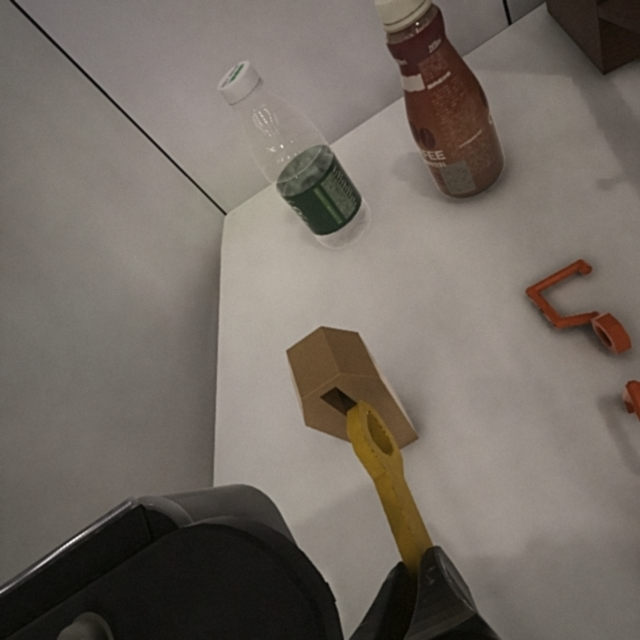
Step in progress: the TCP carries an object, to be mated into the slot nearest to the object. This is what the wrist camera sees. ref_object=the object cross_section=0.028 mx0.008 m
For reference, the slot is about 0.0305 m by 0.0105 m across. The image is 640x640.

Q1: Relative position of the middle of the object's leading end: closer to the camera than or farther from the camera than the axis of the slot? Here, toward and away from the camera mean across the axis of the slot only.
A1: closer
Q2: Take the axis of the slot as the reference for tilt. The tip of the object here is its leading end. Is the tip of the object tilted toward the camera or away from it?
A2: away
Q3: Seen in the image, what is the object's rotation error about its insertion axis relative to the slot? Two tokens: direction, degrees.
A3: anticlockwise 10
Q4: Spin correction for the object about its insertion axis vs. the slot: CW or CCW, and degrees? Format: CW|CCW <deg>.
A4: CW 10
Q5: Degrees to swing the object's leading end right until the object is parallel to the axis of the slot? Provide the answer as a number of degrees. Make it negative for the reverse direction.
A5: -1
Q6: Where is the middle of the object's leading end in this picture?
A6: (359, 406)
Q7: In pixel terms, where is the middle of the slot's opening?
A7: (342, 402)
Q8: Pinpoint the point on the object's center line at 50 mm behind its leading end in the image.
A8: (396, 498)
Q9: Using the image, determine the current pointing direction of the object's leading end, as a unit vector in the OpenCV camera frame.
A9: [-0.24, -0.64, 0.73]
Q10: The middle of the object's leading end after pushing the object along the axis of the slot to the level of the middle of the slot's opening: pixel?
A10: (353, 390)
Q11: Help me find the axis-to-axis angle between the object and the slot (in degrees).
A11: 3°
